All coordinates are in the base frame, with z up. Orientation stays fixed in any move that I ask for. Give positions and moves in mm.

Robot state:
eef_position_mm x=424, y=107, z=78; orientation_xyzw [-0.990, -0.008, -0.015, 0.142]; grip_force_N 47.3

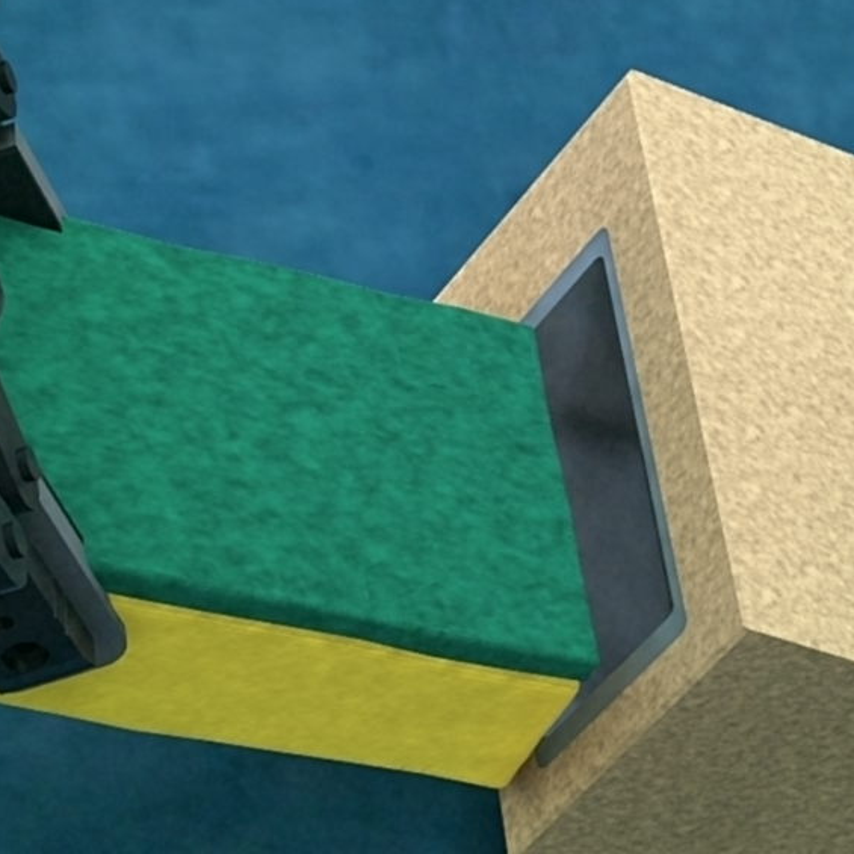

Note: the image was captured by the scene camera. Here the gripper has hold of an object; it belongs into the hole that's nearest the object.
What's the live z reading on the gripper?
78 mm
